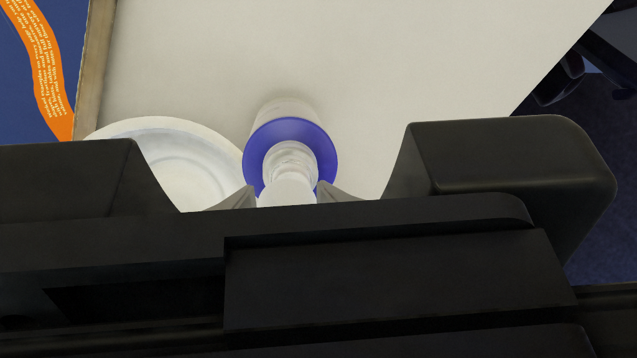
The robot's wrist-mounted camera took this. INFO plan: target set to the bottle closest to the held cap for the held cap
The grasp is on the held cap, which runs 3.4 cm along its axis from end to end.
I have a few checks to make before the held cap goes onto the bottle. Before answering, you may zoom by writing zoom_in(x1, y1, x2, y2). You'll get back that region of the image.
zoom_in(260, 140, 390, 270)
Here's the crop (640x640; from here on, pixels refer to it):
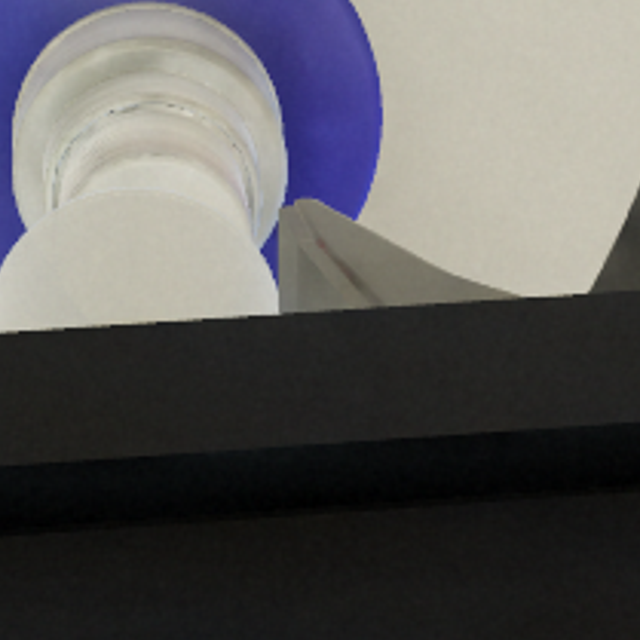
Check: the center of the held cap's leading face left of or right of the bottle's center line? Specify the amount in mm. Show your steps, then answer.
Leading end at (135, 328), bottle at (155, 252)
Gap along the axis ≈ 27.7 mm
Pushed straight on, it lands at (129, 232)
Its miss has a component of 24.5 px left
Scale that way ≈ 11.55 px/mm
Offset = 24.5 / 11.55 = 2.1 mm
So: Left, 2.1 mm
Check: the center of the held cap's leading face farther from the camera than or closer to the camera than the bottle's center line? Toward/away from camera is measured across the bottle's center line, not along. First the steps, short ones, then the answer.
Leading end at (135, 328), bottle at (155, 252)
Gap along the axis ≈ 27.7 mm
Pushed straight on, it lands at (129, 232)
Its miss has a component of 21.8 px closer to the camera
Scale that way ≈ 11.11 px/mm
Offset = 21.8 / 11.11 = 2.0 mm
So: Closer
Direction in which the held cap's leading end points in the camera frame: [-0.07, -0.24, 0.97]
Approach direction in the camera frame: [-0.08, -0.25, 0.97]
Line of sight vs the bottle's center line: 16°
